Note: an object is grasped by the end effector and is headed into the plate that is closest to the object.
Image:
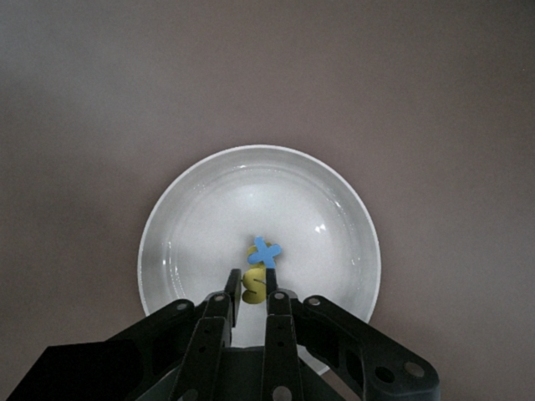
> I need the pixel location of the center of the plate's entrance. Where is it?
[261, 262]
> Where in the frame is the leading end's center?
[255, 284]
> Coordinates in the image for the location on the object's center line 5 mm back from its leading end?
[255, 285]
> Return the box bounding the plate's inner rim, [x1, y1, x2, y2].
[142, 148, 377, 388]
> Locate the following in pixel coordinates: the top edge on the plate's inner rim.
[261, 148]
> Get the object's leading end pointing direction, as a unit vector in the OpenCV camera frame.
[-0.01, 0.28, 0.96]
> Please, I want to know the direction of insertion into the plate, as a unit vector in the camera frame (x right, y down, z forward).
[-0.02, 0.09, 1.00]
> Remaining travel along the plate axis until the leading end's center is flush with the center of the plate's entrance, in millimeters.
Unclear when looking along the axis: roughly 0 to 17 mm. A look from the side would help.
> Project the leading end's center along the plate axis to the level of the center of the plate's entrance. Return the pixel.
[255, 282]
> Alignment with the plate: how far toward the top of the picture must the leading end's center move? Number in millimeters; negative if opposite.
+16
